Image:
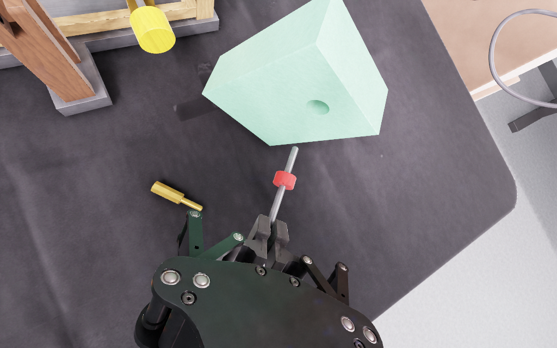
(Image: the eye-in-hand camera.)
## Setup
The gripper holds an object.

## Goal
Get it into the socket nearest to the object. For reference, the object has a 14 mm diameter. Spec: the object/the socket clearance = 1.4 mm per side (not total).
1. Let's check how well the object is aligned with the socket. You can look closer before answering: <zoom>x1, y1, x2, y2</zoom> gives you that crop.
<zoom>200, 60, 380, 240</zoom>
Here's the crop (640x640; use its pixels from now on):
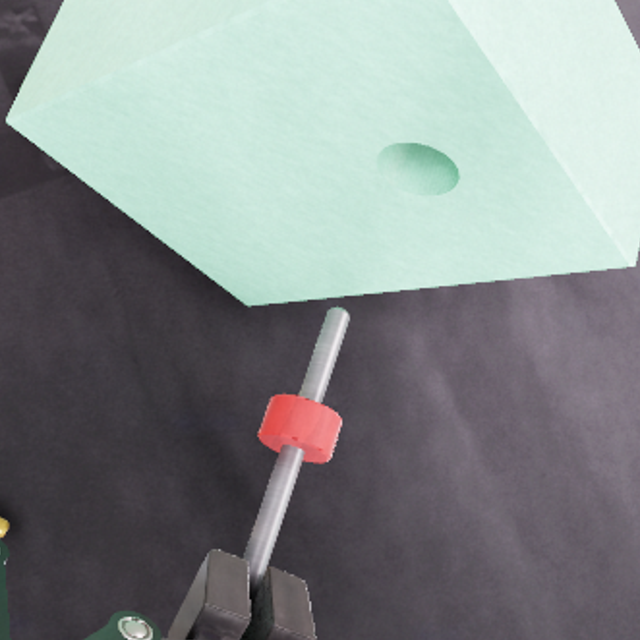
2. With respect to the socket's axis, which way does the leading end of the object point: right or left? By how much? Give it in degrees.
1 degree right
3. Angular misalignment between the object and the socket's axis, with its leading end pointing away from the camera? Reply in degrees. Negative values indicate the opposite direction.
-1
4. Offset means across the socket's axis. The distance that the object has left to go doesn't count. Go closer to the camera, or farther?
Closer.
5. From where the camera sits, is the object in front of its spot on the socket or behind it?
behind
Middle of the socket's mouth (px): x=417, y=170
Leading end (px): x=340, y=310
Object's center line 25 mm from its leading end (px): x=300, y=429
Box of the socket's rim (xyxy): [376, 142, 459, 195]
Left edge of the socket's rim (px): x=376, y=158
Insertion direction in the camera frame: [0.30, -0.91, 0.29]
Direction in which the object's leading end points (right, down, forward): [0.32, -0.91, 0.28]
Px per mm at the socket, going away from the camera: 3.0
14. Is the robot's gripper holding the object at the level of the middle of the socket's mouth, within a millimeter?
No
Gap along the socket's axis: 32 mm
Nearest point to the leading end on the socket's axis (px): x=374, y=310
